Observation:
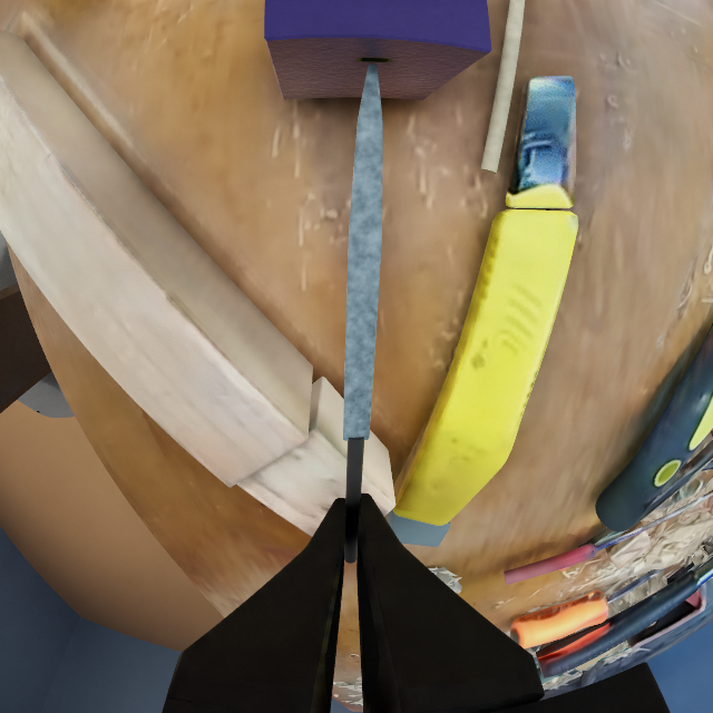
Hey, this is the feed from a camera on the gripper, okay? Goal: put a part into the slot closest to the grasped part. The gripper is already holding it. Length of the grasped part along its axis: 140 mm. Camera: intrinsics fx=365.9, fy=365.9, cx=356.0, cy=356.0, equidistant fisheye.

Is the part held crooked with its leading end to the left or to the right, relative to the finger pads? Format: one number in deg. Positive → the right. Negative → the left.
0

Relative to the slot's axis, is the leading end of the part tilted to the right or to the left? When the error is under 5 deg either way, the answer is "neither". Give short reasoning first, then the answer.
Leading end at (372, 65)
50 mm back along its center line: (362, 304)
If it were straight, that would be at (377, 304)
The difference has a component of 14.5 px to the left
At about 4.76 px/mm, that's 14.5 / 4.76 = 3.0 mm
Its tail end leans asin(3.0 / 50) = 3° that way, so its leading end points to the right
Answer: neither

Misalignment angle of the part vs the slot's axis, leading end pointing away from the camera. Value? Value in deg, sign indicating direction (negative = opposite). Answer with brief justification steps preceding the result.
If it were straight, the part would be seen about 70° from end-on
It's seen about 70° from end-on
Its tail end leans 70 - 70 = 0°
Answer: 0
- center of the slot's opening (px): (374, 59)
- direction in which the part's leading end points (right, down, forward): [0.04, -0.90, -0.43]
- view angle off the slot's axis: 69 deg
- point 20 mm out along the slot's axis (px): (376, 153)
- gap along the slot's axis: 1.1 mm
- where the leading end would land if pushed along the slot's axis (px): (372, 60)
